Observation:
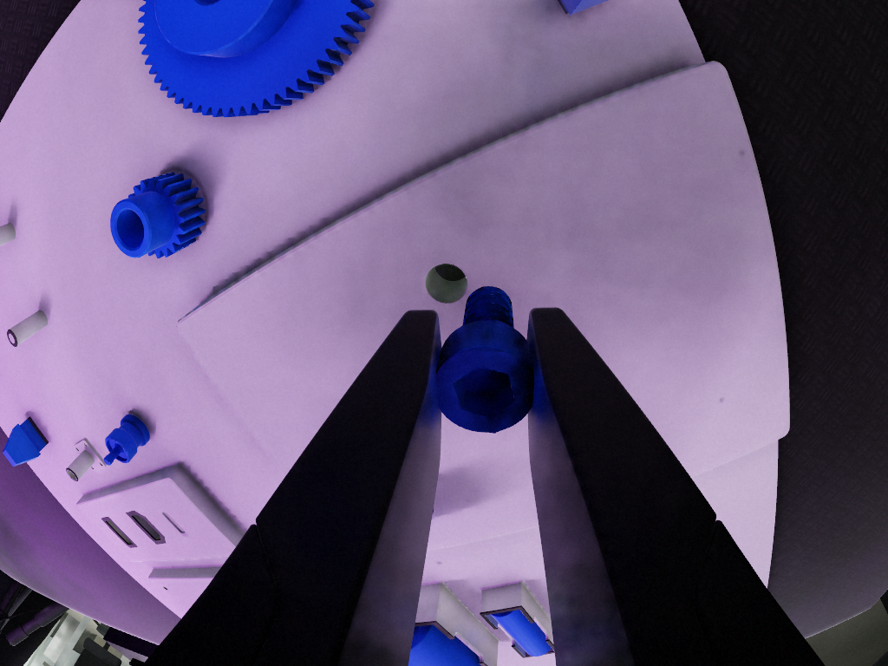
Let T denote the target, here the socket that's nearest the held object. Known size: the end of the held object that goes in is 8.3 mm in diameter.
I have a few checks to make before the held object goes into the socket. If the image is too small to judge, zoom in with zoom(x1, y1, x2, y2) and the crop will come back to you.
zoom(350, 170, 590, 410)
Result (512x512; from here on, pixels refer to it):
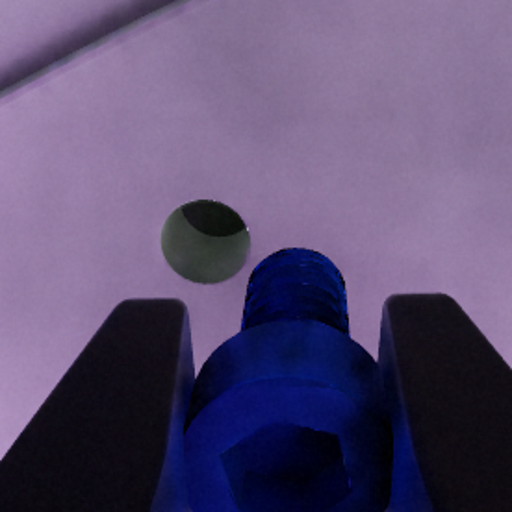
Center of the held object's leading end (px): (296, 291)
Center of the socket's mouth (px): (205, 242)
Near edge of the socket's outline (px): (212, 201)
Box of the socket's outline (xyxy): [161, 201, 249, 283]
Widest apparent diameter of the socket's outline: 89 px
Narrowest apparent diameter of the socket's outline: 82 px
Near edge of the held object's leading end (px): (306, 245)
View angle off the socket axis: 21°
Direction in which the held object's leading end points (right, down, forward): [0.12, -0.44, 0.89]
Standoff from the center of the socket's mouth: 17 mm
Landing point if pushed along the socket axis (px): (300, 224)
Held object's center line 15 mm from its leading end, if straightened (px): (291, 377)
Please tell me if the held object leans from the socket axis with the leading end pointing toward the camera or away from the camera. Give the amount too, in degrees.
Away, 1°
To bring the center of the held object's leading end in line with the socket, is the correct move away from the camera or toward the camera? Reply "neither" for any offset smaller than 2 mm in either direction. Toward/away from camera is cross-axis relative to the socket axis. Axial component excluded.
Away
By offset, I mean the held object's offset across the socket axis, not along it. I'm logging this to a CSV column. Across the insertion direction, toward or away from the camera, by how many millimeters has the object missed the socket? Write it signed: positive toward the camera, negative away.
4
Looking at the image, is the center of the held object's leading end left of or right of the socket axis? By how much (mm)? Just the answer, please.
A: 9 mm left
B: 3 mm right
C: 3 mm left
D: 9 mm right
D
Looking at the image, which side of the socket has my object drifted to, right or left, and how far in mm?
Right, 9 mm
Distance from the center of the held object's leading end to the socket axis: 10 mm
